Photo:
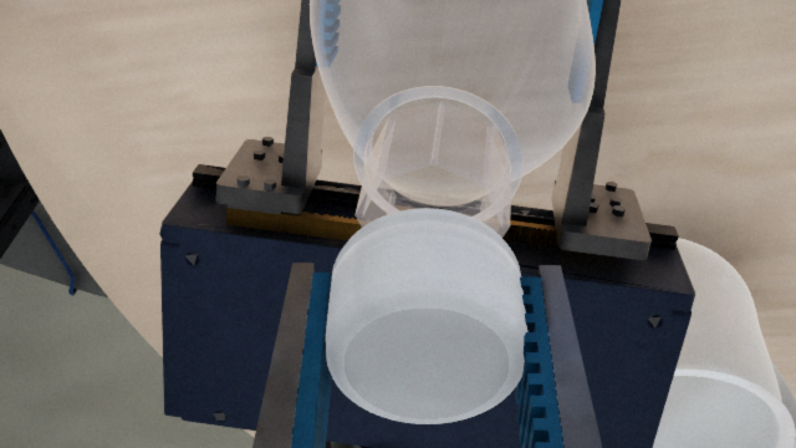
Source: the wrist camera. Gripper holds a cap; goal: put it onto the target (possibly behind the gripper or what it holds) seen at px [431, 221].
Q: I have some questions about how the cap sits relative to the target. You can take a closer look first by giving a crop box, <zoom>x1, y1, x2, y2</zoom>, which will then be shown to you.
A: <zoom>190, 58, 580, 448</zoom>
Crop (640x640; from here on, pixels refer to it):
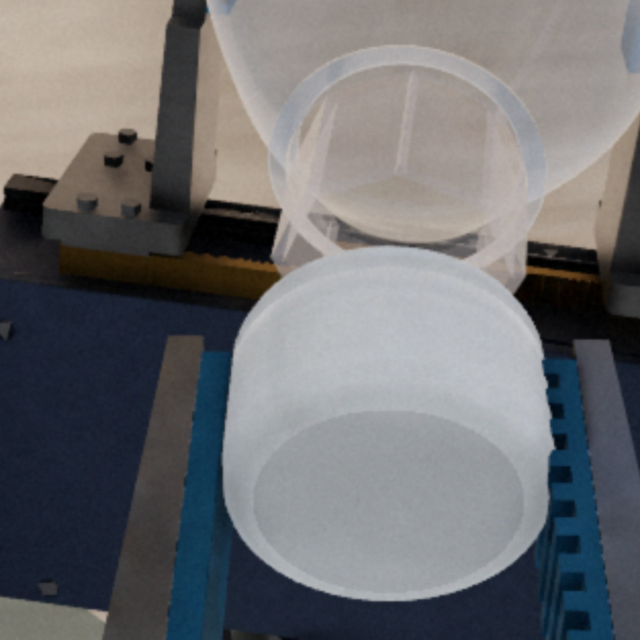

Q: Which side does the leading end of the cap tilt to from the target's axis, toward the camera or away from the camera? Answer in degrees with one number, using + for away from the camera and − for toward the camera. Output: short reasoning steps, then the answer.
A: If it were straight, the cap would be seen about 44° from end-on
It's seen about 43° from end-on
Its back end leans 44 - 43 = 1° toward the camera, so its leading end points away from the camera
Answer: 1

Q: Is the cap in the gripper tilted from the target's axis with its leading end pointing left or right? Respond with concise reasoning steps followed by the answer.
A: Leading end at [387, 353]
20 mm back along its center line: [388, 492]
If it were straight, that would be at [368, 494]
The difference has a component of 19.1 px right
At about 10.33 px/mm, that's 19.1 / 10.33 = 1.8 mm
Its back end leans asin(1.8 / 20) = 5° that way, so its leading end points left
Answer: Left

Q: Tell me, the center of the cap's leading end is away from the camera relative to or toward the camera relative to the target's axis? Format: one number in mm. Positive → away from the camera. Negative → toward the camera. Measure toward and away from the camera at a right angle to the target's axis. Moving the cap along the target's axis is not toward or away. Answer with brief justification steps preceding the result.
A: Leading end at [387, 353], target at [396, 267]
Gap along the axis ≈ 7.4 mm
Pushed straight on, it lands at [394, 307]
Its miss has a component of 40.0 px away from the camera
Scale that way ≈ 6.84 px/mm
Offset = 40.0 / 6.84 = 5.8 mm
Answer: 5.8

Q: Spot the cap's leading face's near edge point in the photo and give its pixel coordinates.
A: [403, 237]

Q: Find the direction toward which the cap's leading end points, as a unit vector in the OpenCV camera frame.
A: [0.02, -0.63, 0.77]

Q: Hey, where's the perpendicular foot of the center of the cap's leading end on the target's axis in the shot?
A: [390, 312]
